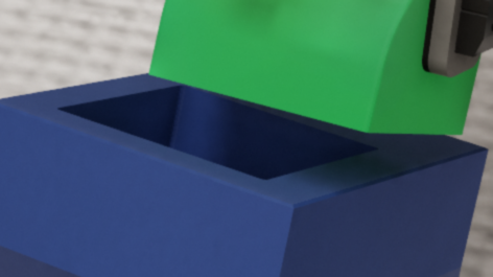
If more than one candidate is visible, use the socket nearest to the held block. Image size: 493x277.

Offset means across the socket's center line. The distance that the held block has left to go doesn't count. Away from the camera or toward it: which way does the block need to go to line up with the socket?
away
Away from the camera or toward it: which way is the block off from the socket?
toward
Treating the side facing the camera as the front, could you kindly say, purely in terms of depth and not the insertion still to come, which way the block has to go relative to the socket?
Toward the back
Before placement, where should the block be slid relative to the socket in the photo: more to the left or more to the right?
It should be slid more to the left.
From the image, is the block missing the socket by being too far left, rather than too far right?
No
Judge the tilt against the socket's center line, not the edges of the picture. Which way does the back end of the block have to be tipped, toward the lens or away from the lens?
Toward the lens
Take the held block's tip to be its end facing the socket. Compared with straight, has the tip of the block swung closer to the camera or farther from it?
closer
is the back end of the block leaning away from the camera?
yes
